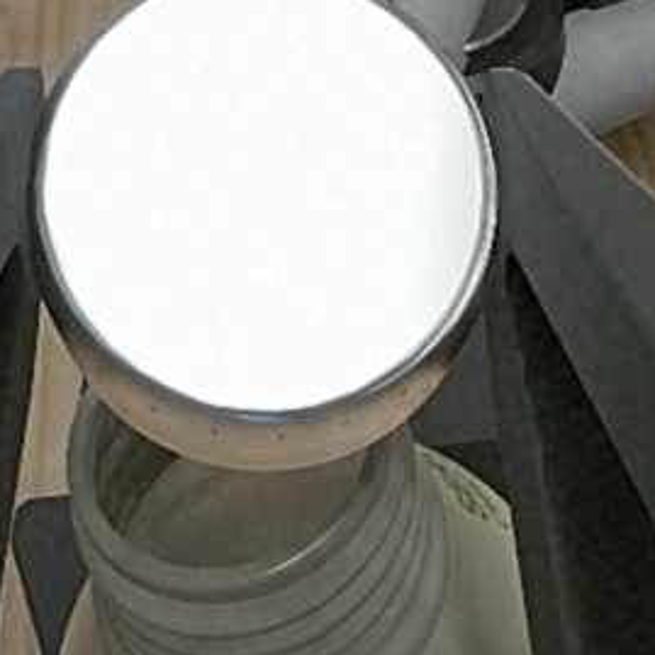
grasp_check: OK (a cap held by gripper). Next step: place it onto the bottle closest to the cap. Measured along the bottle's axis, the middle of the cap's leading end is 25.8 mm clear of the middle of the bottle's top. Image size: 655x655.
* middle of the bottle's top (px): x=225, y=422
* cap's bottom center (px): x=260, y=232
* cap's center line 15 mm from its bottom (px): x=261, y=178
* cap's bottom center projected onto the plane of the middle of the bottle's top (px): x=314, y=416
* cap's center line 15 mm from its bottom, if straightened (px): x=224, y=107
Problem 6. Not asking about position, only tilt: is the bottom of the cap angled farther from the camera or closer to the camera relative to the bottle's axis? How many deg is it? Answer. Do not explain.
farther, 28.9°
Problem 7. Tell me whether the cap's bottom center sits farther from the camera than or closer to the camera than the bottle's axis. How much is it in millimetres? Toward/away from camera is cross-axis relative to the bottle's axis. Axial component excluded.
closer, 2.7 mm
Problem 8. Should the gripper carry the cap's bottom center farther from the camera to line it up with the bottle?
yes
